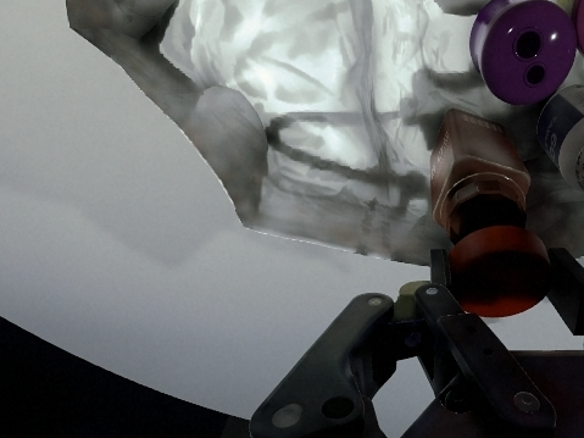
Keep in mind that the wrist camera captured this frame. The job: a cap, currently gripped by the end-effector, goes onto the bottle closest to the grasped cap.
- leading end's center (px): [495, 263]
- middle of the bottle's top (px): [486, 226]
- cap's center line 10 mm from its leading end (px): [499, 279]
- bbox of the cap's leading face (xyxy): [446, 224, 546, 295]
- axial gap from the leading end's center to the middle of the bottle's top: 19.4 mm
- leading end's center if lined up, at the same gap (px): [492, 250]
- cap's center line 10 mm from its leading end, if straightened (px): [499, 278]
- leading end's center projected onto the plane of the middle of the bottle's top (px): [489, 238]
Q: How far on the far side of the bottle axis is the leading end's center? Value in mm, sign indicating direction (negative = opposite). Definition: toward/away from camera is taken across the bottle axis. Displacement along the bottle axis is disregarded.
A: +7.5
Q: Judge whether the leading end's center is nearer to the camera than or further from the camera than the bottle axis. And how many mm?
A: further, 7.5 mm
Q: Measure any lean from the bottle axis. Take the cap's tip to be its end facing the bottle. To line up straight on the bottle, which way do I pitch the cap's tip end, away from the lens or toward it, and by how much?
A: Away from the lens, 5°
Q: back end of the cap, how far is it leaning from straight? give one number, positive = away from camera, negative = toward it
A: +5°
